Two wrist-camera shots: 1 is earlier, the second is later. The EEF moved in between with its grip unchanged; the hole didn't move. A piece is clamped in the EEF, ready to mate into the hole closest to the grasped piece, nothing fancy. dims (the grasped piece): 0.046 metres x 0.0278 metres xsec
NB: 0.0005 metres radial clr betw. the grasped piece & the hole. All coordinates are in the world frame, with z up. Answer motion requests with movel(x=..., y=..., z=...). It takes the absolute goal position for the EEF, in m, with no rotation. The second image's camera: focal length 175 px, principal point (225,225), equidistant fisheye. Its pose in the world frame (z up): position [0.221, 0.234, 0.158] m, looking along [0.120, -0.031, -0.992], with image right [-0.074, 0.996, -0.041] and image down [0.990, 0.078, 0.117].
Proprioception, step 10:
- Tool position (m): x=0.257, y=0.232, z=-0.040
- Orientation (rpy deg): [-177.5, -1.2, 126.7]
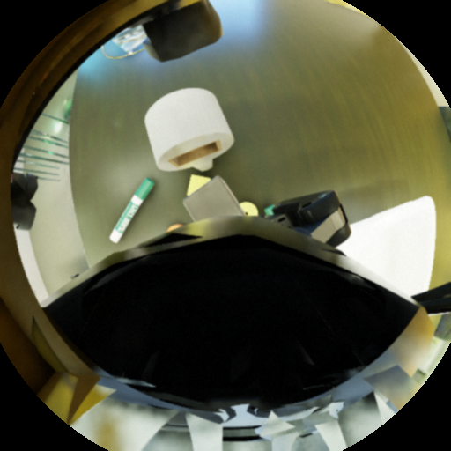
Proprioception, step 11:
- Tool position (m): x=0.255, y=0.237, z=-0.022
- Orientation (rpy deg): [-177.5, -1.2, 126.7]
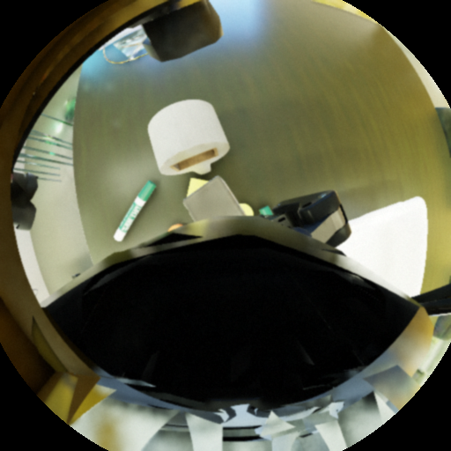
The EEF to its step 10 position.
movel(x=0.257, y=0.232, z=-0.040)
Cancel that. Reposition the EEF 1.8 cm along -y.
movel(x=0.255, y=0.219, z=-0.022)
